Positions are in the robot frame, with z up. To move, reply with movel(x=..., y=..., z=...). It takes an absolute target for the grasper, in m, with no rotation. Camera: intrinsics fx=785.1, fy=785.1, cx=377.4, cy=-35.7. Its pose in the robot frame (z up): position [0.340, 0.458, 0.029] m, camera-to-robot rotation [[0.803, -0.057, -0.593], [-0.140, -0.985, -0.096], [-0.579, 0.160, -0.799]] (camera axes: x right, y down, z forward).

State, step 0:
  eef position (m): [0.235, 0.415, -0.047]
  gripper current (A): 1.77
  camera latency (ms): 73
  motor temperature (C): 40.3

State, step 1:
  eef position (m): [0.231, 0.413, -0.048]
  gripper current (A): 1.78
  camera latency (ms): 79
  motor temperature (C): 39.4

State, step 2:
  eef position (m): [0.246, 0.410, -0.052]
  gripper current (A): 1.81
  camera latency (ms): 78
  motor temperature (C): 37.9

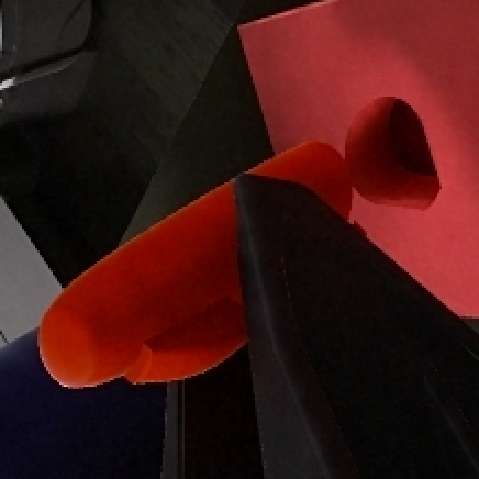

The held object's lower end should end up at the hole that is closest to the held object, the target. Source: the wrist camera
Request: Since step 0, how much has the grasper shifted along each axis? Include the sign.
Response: [0.011, -0.005, -0.005]
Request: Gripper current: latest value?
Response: 1.81 A
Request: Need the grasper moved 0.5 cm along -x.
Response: movel(x=0.241, y=0.410, z=-0.052)
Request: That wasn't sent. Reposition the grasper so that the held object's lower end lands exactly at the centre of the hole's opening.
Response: movel(x=0.246, y=0.410, z=-0.075)
